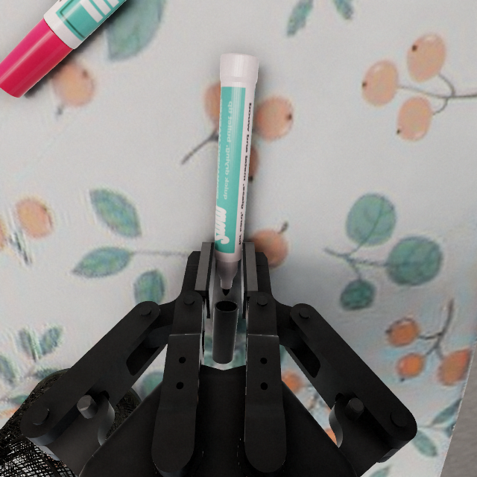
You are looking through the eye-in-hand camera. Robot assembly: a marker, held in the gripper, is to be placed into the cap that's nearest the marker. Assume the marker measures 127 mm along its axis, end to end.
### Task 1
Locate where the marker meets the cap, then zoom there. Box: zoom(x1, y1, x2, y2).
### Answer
zoom(180, 240, 280, 340)
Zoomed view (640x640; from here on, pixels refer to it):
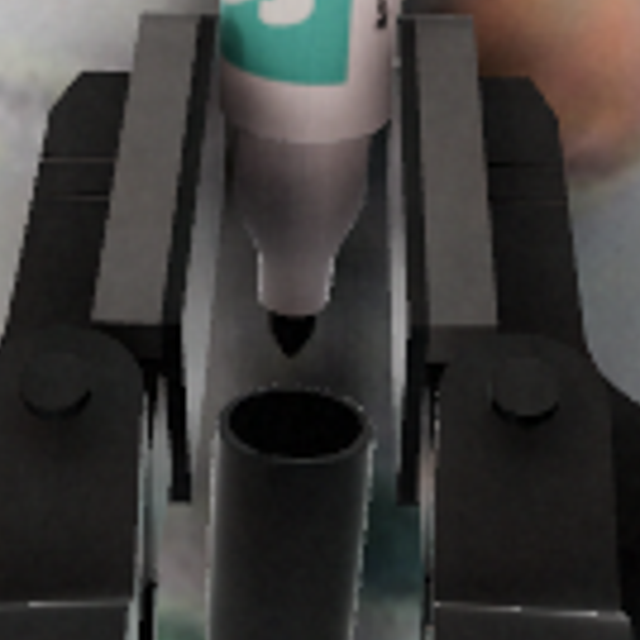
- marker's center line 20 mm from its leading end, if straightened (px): [304, 158]
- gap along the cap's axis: 6.3 mm
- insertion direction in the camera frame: [-0.08, 0.95, 0.29]

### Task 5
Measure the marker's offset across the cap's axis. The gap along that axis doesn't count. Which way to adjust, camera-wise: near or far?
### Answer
Near.
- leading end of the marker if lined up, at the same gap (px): [299, 364]
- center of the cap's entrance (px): [295, 423]
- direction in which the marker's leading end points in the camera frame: [-0.07, 0.92, 0.38]
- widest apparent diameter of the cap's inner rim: 134 px
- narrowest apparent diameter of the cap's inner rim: 68 px
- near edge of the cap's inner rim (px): [292, 458]
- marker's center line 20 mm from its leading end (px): [301, 166]
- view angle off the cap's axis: 60°
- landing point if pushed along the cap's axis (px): [286, 411]
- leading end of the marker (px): [290, 352]

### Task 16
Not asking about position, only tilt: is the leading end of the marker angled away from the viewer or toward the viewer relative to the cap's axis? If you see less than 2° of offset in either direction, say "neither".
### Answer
away

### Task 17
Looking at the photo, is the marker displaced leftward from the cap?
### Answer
Yes

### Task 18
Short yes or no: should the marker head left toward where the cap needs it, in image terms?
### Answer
No
